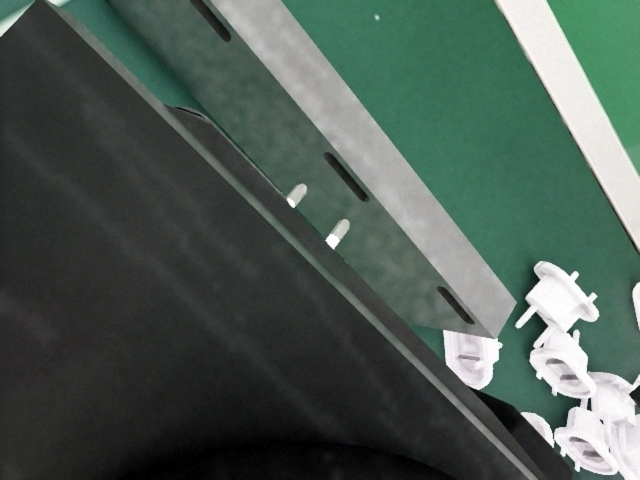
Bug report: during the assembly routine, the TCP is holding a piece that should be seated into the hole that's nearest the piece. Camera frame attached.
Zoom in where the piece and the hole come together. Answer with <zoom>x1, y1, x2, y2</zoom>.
<zoom>270, 70, 430, 230</zoom>
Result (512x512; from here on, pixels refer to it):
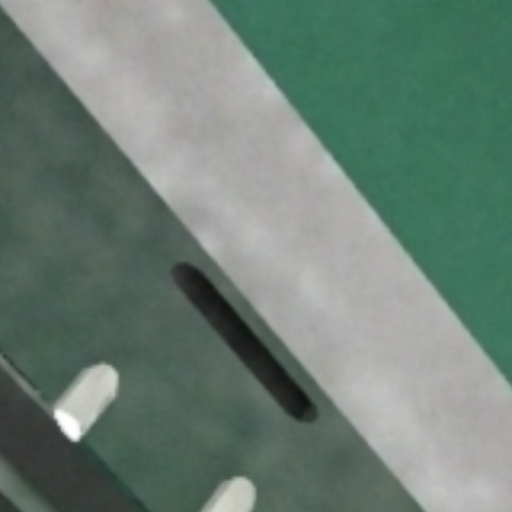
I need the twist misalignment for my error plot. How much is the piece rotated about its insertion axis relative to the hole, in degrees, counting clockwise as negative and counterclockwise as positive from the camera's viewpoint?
16°
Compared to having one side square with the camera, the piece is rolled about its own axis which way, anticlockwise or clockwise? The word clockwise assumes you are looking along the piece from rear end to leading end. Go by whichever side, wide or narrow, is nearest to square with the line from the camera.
clockwise
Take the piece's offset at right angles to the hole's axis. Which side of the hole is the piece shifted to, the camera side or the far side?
The camera side, 6.9 mm.
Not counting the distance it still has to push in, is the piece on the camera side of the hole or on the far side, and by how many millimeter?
On the camera side, 6.9 mm.
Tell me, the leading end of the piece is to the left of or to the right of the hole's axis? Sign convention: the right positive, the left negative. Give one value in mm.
+0.2
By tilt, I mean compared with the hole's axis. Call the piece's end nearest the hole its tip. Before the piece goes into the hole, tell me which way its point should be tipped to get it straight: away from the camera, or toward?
Toward
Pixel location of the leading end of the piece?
[177, 428]
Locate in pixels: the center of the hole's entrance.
[245, 345]
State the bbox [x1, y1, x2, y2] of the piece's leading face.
[90, 352, 266, 500]
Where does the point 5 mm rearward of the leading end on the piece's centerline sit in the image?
[149, 464]
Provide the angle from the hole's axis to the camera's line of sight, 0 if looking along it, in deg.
61
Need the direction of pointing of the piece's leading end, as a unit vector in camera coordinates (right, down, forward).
[0.55, -0.73, 0.40]
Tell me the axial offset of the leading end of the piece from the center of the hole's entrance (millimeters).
15.9
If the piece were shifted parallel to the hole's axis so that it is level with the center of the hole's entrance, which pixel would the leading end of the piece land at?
[268, 321]
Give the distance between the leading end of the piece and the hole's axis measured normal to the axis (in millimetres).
6.9
